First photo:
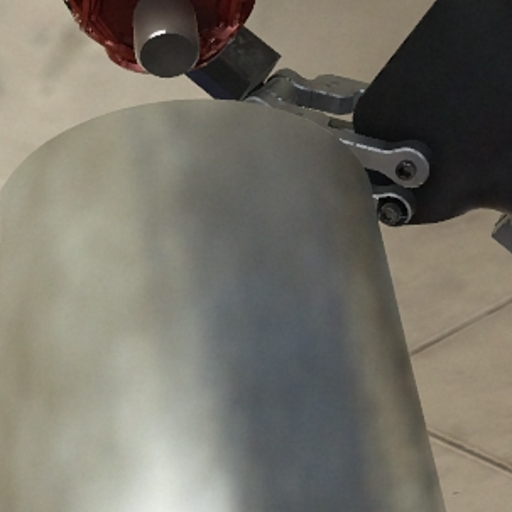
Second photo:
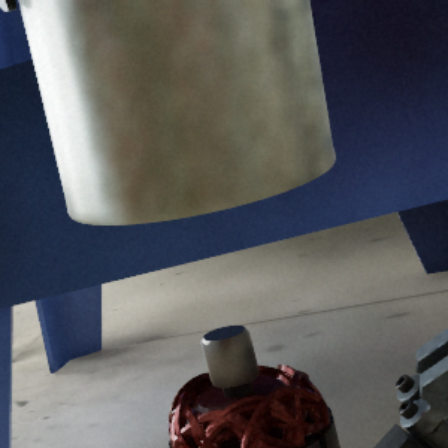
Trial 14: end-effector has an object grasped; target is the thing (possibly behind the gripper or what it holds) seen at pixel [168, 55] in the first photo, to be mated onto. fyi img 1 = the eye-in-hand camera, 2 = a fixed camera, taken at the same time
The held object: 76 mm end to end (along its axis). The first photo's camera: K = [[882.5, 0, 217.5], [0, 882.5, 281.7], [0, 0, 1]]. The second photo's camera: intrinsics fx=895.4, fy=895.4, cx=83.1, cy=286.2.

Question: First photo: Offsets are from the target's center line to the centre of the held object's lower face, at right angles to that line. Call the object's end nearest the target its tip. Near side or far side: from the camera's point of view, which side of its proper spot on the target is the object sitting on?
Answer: Far side
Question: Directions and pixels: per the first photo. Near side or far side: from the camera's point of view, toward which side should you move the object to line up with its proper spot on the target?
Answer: Near side
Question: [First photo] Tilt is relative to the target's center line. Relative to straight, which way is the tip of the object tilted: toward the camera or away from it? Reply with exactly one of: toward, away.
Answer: toward
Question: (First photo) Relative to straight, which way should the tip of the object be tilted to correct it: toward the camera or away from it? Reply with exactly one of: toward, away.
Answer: away
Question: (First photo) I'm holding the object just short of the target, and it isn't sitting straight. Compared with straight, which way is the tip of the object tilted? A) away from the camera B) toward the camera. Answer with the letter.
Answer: B
